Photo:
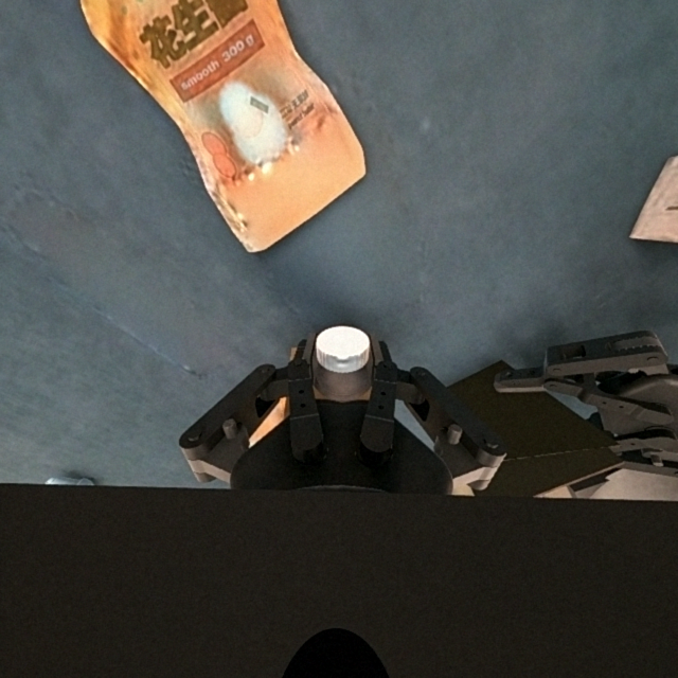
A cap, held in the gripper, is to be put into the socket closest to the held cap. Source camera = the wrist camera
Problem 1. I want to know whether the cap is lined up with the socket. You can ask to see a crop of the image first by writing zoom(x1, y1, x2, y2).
zoom(290, 300, 400, 410)
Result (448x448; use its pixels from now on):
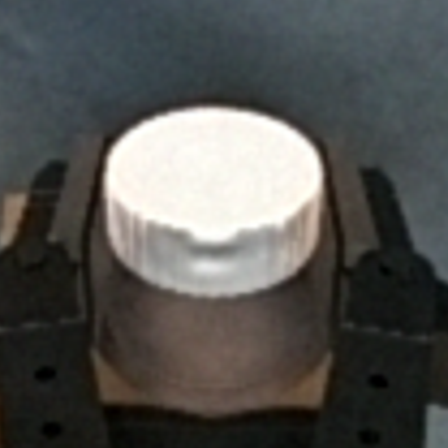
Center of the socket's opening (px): [213, 296]
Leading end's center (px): [213, 225]
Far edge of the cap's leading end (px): [212, 165]
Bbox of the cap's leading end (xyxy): [108, 165, 317, 297]
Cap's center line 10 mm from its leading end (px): [213, 181]
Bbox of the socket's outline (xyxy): [105, 217, 322, 389]
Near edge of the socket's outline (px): [214, 389]
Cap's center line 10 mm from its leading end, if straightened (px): [213, 186]
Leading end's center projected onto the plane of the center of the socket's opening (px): [213, 283]
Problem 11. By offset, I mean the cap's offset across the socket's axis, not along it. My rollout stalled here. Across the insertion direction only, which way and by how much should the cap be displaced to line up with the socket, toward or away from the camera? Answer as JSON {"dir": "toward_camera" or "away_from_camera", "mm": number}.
{"dir": "toward_camera", "mm": 3.2}
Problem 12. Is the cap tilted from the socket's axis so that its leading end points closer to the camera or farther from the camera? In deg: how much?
8° closer
